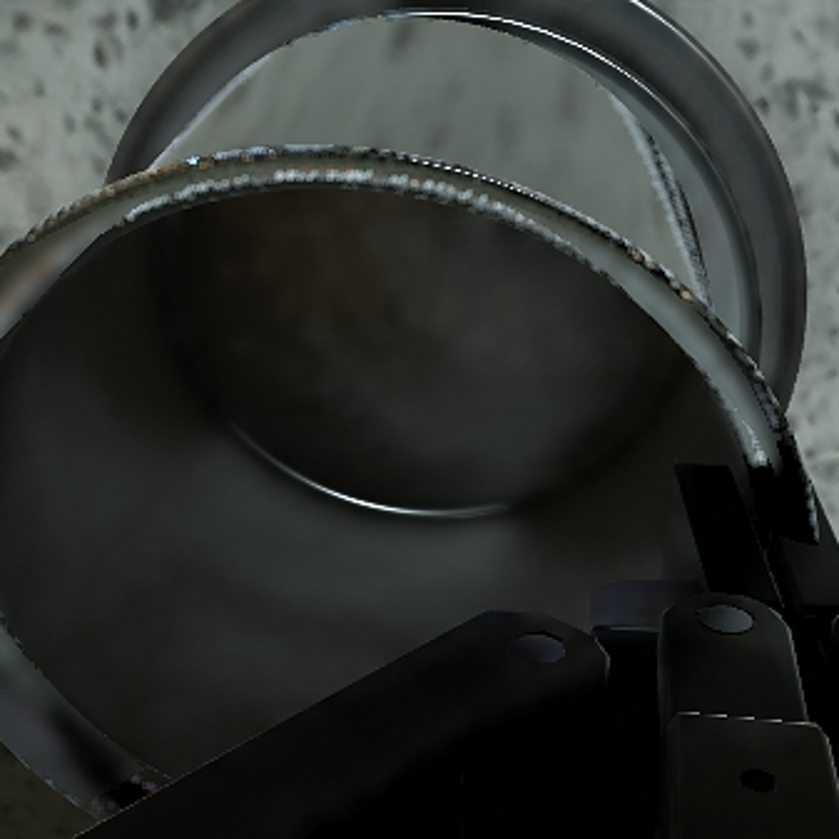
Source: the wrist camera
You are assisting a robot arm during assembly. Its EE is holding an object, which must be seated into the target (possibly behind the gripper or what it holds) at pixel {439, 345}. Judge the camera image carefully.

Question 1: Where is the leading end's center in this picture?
(423, 291)
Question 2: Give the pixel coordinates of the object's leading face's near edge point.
(474, 24)
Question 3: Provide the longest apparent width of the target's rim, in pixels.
617 px
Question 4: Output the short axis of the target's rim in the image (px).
585 px
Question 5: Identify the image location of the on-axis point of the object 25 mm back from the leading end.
(405, 363)
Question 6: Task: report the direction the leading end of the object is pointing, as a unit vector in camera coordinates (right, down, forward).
[0.08, -0.52, 0.85]
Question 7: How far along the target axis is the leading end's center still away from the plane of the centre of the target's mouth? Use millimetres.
9.8 mm
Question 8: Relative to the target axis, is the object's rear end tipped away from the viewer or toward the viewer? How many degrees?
away, 11 degrees
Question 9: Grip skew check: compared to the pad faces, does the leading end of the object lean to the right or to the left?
right
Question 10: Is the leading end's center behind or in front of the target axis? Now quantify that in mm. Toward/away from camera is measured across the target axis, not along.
in front, 11.5 mm
